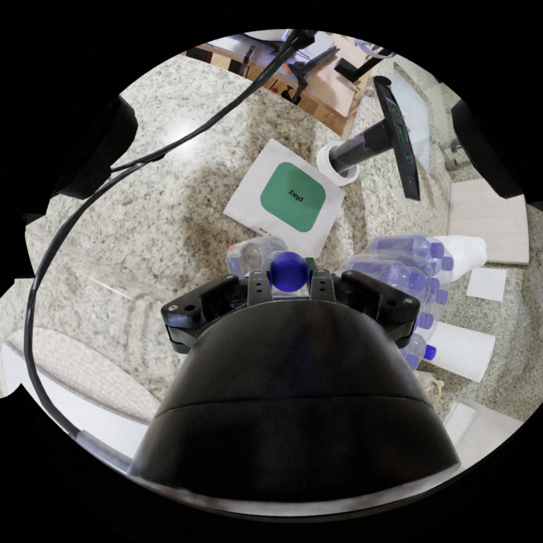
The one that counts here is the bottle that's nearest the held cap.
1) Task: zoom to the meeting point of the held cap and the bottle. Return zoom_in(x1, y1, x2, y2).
zoom_in(220, 210, 320, 310)
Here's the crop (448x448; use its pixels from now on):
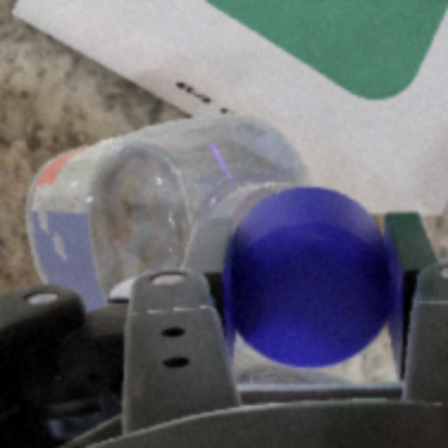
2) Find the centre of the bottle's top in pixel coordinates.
(282, 243)
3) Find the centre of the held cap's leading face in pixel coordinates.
(307, 256)
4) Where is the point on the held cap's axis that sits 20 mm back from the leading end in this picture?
(310, 309)
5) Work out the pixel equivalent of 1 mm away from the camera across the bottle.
4.4
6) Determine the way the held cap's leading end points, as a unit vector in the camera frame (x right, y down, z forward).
[0.05, -0.49, 0.87]
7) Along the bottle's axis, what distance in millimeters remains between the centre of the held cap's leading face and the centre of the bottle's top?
11.4 mm
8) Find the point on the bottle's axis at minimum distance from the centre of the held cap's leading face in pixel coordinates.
(305, 246)
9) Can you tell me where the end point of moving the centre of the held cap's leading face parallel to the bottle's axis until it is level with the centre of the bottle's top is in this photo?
(284, 253)
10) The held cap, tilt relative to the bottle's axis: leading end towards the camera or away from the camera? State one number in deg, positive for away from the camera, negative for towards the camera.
20
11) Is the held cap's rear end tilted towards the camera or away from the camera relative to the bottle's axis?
towards
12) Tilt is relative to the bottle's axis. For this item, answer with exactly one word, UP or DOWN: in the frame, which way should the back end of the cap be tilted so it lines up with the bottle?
UP
